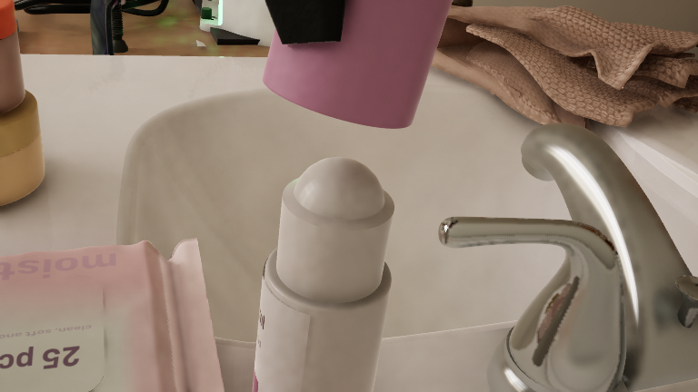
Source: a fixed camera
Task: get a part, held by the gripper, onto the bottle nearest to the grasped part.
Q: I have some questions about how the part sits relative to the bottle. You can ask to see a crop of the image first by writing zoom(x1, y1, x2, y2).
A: zoom(160, 0, 480, 320)
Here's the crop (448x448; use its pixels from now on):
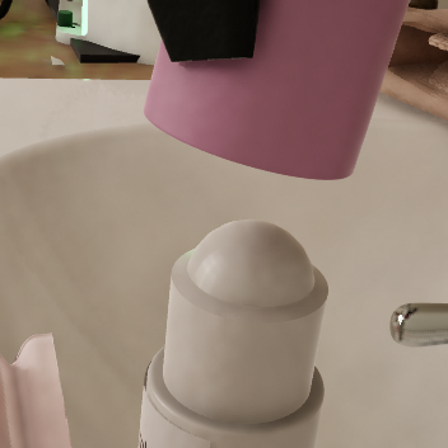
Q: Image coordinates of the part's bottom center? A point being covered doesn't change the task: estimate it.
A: (249, 140)
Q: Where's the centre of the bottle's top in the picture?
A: (257, 227)
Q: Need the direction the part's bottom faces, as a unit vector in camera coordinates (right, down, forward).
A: [-0.28, 0.90, 0.34]
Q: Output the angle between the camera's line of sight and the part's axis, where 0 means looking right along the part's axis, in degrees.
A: 77.7 degrees
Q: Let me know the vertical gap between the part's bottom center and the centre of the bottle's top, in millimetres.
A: 19.8 mm
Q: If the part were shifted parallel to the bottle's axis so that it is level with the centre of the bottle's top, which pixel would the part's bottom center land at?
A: (236, 242)
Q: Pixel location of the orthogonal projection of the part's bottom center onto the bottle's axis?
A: (271, 128)
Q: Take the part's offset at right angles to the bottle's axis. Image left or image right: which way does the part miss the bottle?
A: Image left
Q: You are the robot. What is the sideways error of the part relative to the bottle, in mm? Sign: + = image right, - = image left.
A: -3.5 mm
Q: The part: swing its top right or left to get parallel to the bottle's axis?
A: Left
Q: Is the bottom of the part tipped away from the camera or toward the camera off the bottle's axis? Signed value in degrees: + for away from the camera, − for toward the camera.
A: -9.0
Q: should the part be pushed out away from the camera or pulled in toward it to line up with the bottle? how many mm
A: pushed out away from the camera, 7.1 mm
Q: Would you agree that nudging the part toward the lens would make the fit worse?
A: Yes
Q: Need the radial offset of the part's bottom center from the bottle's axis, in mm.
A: 7.9 mm
